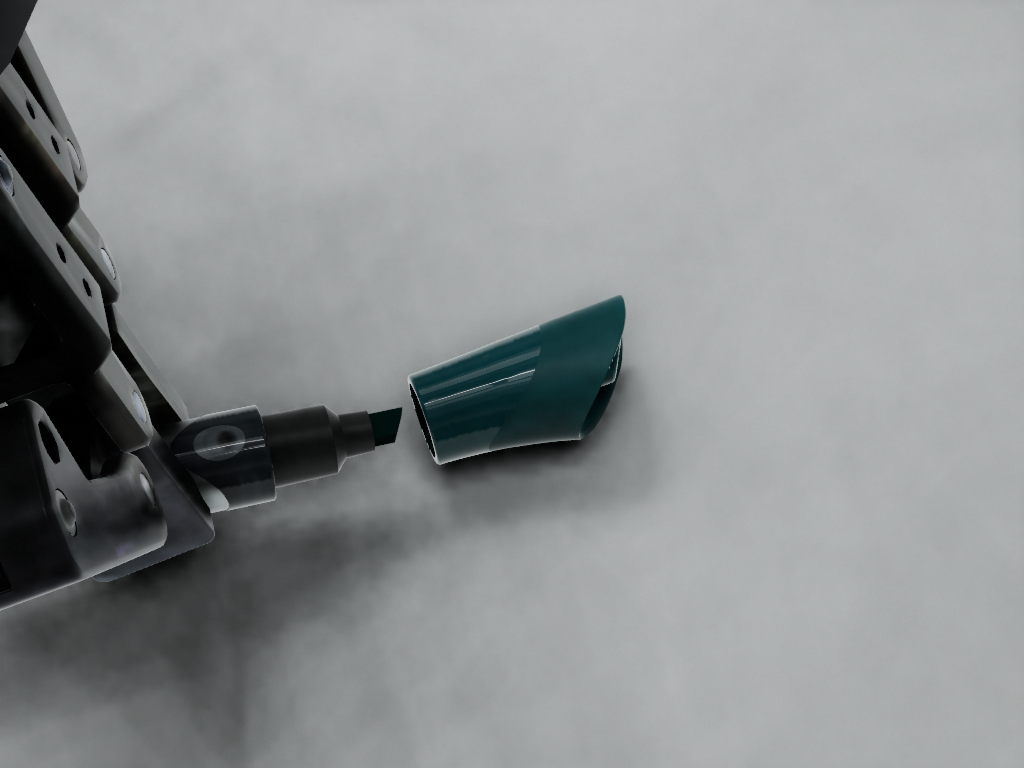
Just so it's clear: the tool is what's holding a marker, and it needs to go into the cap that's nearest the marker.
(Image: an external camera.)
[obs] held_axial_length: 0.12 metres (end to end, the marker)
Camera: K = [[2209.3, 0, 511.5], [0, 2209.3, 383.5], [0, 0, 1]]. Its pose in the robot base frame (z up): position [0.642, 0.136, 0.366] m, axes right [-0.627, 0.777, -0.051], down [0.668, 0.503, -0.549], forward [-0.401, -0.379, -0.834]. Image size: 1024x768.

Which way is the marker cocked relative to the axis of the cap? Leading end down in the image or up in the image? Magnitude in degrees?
Down, 6.9°
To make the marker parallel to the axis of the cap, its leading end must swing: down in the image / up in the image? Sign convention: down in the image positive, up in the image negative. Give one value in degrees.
-6.9
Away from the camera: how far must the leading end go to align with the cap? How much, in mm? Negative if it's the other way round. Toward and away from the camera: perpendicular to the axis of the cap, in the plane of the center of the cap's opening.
5
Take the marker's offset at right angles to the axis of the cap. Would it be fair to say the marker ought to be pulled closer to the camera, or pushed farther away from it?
pushed
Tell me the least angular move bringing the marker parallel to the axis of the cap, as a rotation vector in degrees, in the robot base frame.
[4, 6, 4]
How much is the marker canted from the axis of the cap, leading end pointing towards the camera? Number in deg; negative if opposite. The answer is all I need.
-3.8
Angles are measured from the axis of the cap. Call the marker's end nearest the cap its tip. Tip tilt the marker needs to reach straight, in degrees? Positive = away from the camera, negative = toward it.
-3.8°
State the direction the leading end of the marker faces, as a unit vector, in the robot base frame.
[-0.81, 0.58, -0.10]
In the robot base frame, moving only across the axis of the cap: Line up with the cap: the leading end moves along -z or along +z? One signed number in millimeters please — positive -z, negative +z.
5
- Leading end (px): (404,419)
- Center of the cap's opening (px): (422,420)
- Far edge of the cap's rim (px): (419,421)
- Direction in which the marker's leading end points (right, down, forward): [0.96, -0.20, 0.19]
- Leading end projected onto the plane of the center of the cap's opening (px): (422,413)
